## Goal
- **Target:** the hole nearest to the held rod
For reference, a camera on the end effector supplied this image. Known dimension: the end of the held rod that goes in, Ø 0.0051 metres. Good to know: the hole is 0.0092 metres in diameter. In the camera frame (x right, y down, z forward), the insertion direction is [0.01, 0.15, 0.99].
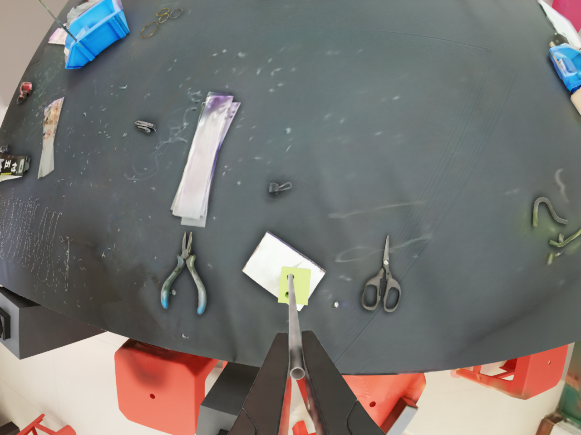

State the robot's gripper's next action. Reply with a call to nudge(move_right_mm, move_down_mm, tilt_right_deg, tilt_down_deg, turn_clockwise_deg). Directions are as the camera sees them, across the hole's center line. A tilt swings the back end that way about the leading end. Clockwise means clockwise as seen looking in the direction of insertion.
nudge(-0.2, 3.9, -1, -5, 0)
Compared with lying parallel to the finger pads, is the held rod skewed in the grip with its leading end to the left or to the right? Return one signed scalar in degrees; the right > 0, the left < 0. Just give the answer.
0
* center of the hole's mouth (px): (290, 277)
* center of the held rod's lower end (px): (290, 275)
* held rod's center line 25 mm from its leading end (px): (290, 278)
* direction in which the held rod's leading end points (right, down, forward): [-0.01, 0.07, 1.00]
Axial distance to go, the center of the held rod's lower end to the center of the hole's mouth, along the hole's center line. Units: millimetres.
Unclear when looking along the axis: probably 8 to 43 mm. A look from the side would settle it.
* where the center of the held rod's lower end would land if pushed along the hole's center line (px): (290, 274)
